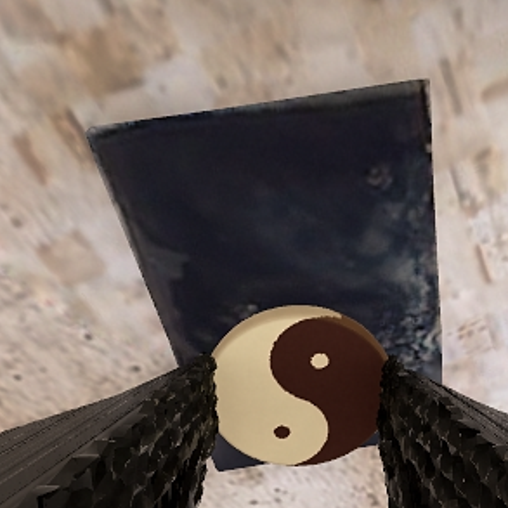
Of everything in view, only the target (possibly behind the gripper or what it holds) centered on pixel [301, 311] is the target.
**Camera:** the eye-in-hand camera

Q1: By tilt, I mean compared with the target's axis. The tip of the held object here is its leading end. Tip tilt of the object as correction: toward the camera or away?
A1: As correction, the tip should be tilted 4° toward the camera.
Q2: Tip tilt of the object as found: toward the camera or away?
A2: As found, the tip is tilted 4° away from the camera.
